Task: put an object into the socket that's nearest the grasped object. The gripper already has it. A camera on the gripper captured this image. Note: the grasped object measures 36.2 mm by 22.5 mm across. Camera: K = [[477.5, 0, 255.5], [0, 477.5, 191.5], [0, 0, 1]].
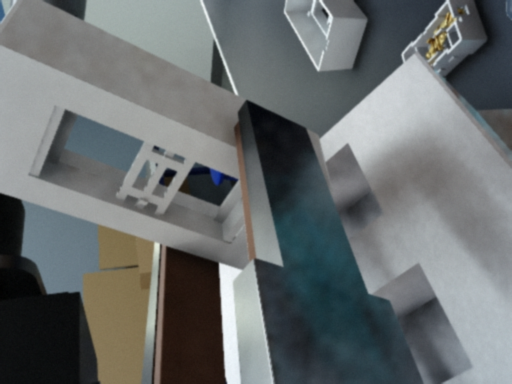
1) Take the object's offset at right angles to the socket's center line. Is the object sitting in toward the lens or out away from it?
in

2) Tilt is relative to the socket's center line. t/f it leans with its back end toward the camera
false

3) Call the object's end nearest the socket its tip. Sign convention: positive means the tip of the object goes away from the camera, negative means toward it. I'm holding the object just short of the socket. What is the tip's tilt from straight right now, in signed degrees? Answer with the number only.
-19.3

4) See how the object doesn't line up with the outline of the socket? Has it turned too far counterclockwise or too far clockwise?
counterclockwise

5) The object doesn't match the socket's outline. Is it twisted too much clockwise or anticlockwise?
anticlockwise

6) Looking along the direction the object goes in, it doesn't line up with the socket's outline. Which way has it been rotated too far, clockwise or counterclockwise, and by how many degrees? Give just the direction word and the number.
counterclockwise 2.6

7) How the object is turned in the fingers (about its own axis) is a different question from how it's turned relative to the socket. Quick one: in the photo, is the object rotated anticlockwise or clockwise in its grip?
It's rotated anticlockwise in its grip.

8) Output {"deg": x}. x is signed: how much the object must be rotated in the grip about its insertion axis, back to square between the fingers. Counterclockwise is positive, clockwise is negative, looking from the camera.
{"deg": -3.1}

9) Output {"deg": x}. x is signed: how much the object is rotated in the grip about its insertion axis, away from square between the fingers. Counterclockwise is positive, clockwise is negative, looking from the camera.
{"deg": 3.1}
